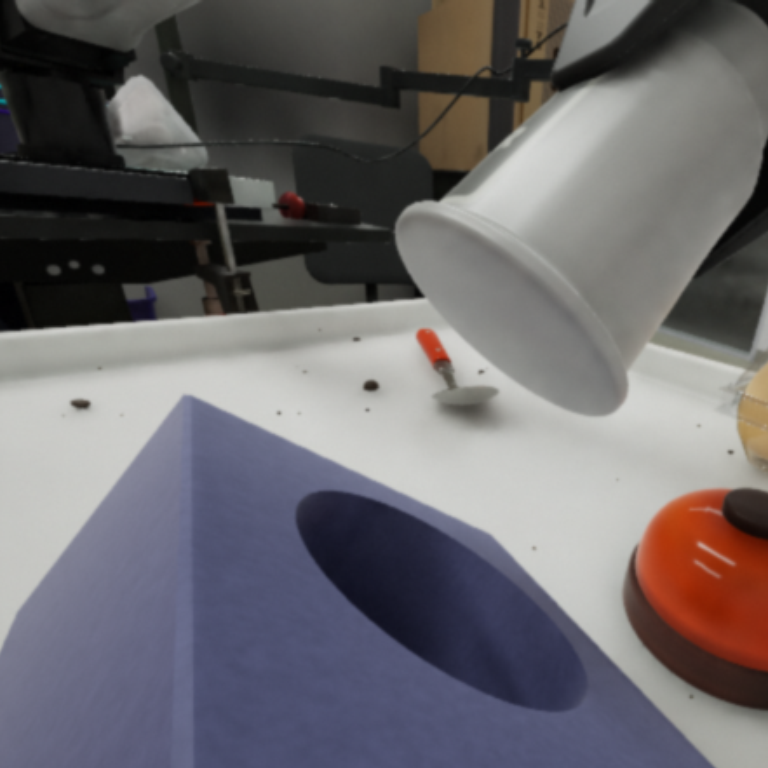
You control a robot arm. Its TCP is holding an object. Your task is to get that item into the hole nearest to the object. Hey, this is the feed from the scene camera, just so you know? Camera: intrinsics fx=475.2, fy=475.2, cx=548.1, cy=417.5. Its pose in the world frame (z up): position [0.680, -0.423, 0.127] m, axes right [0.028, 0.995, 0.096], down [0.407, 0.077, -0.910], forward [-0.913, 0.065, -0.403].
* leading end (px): [503, 332]
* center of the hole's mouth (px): [451, 583]
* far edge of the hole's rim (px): [462, 544]
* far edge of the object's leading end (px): [491, 365]
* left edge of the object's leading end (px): [392, 243]
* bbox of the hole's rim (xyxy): [296, 490, 587, 710]
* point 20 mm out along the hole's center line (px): [525, 475]

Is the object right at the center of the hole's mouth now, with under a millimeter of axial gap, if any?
no
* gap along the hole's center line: 37 mm
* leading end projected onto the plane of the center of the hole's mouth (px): [370, 520]

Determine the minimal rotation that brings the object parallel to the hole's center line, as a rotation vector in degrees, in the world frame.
[5, 8, -2]

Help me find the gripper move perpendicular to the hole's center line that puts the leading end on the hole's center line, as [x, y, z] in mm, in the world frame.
[6.9, 14.1, -5.7]

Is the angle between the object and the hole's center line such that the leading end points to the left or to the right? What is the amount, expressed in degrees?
left, 4°

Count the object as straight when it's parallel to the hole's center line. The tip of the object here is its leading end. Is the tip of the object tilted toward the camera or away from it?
toward

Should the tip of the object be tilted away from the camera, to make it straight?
Yes

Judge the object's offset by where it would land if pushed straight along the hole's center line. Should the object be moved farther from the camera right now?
No

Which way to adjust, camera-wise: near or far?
Near.
